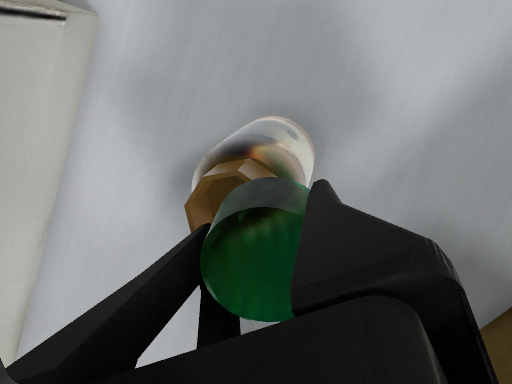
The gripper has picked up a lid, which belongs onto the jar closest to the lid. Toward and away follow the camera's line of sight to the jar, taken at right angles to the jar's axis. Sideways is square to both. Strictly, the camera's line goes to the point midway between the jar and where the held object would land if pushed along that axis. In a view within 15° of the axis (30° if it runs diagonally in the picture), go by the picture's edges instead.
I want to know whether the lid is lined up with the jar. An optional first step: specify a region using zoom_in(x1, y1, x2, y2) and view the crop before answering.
zoom_in(100, 60, 400, 360)
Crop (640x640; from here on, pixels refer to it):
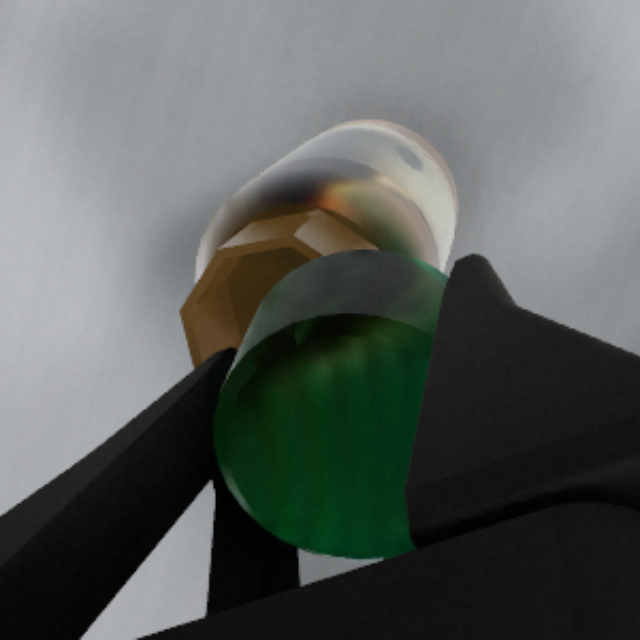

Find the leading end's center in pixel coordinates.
(369, 364)

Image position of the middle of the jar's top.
(276, 333)

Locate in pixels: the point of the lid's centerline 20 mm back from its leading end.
(352, 439)

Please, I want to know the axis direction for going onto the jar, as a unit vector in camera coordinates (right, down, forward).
[0.17, -0.25, 0.95]

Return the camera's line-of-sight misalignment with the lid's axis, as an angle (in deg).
25.3 degrees

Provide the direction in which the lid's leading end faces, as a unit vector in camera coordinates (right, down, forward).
[0.12, -0.35, 0.93]

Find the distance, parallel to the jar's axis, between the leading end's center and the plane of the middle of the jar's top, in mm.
4.6 mm

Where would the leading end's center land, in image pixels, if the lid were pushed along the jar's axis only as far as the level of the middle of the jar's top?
(374, 353)

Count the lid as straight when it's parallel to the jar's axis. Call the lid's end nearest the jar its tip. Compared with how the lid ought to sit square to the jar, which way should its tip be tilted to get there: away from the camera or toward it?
Away from the camera

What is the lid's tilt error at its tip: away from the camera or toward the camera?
The tip is off by 4.3° toward the camera.

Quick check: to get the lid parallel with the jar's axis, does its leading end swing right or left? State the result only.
right

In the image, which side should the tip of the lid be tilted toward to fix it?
Right
